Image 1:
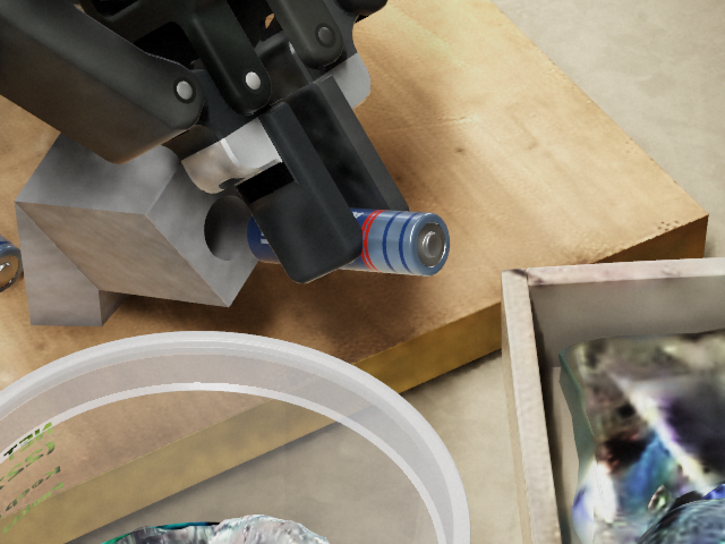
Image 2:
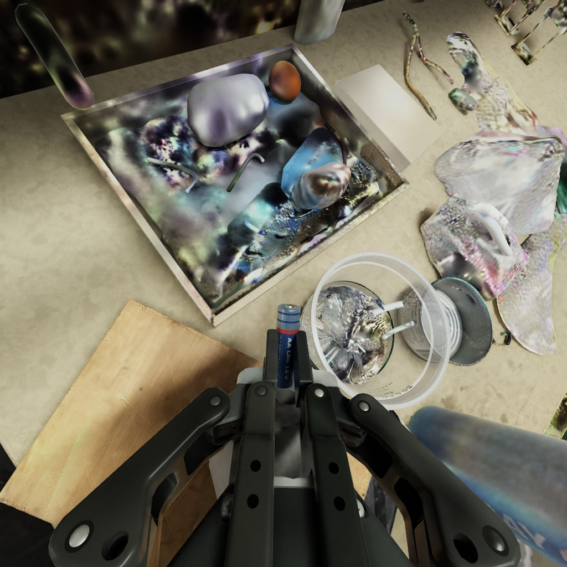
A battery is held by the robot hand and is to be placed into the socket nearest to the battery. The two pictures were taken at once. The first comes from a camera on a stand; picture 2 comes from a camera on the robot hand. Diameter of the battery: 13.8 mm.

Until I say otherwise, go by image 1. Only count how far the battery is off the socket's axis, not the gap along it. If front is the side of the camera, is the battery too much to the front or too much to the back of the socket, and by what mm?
Too much to the back, 4.6 mm.

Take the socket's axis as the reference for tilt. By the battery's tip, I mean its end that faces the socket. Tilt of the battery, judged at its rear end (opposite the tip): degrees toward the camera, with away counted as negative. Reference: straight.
-3.4°

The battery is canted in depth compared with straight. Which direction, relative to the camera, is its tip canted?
Toward the camera
